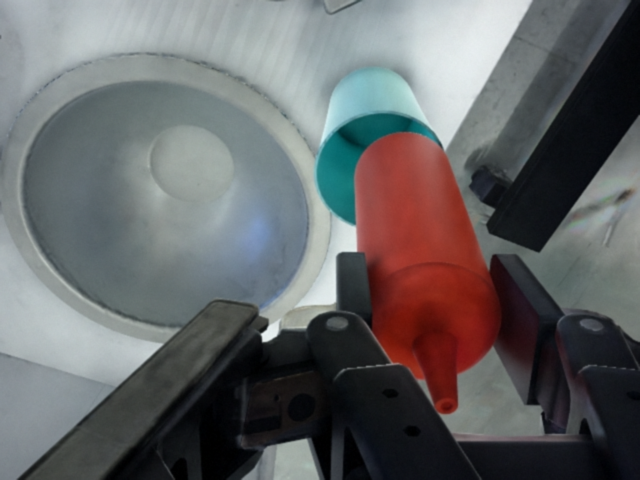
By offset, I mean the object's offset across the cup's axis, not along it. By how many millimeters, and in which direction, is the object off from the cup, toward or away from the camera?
0.7 mm toward the camera
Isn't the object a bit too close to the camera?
Yes
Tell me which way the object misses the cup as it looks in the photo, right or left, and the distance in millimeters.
Right, 7.6 millimeters
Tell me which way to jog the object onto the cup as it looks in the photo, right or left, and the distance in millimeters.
Left, 7.6 millimeters
